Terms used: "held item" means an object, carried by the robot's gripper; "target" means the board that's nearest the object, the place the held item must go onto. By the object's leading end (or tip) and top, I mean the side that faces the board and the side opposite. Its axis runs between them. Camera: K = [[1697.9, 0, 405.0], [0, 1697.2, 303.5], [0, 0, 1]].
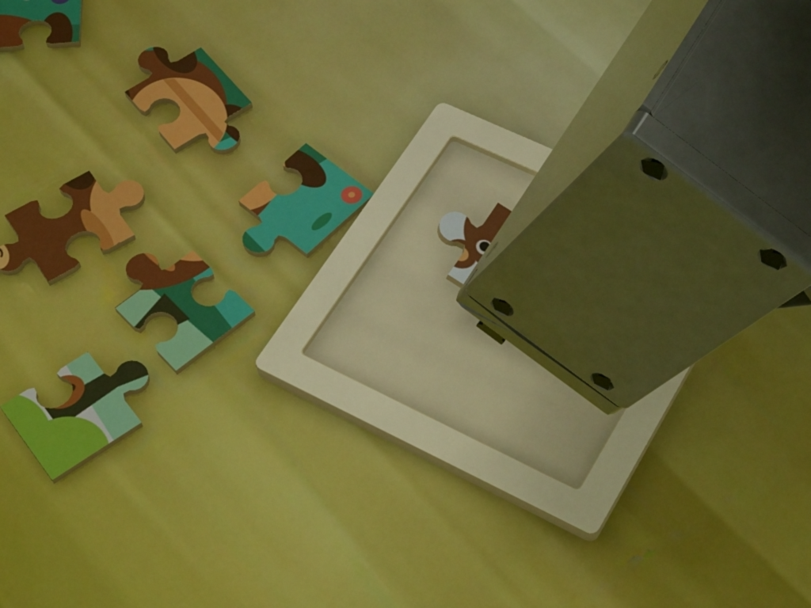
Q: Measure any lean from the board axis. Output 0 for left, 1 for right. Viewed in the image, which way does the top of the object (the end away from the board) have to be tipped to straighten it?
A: 0
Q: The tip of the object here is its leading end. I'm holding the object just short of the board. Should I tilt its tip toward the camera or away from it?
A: Toward the camera.
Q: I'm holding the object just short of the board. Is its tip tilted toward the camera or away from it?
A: Away from the camera.
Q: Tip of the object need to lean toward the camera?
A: Yes
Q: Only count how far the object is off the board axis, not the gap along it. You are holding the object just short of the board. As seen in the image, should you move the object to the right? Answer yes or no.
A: No
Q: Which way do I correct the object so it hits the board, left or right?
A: left
